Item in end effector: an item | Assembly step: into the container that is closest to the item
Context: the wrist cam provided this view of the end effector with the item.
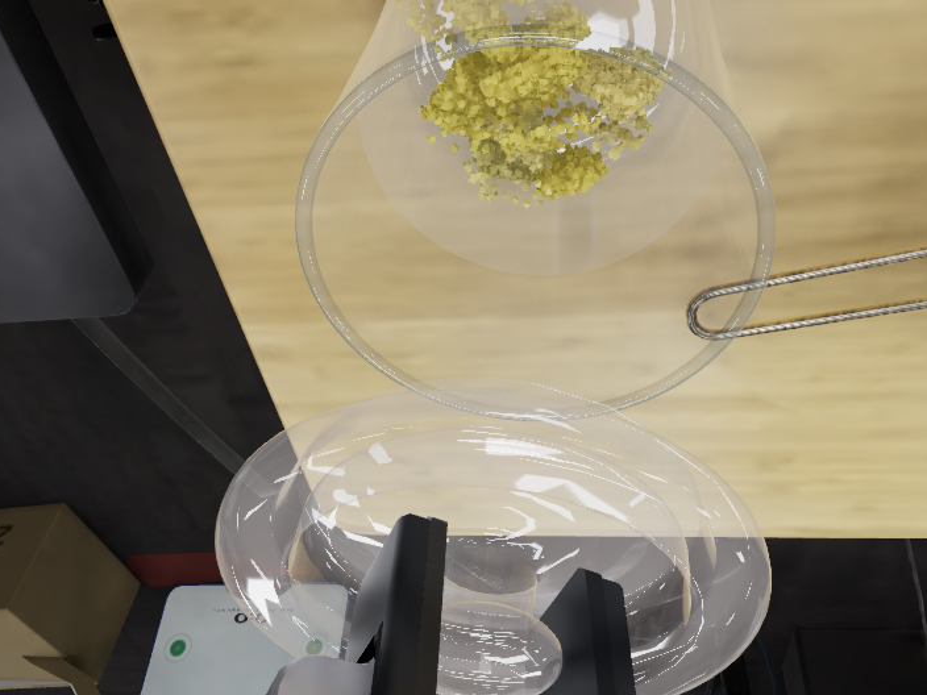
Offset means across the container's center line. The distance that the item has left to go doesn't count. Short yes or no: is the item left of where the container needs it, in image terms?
Yes

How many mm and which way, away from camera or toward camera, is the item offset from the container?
28 mm away from the camera.
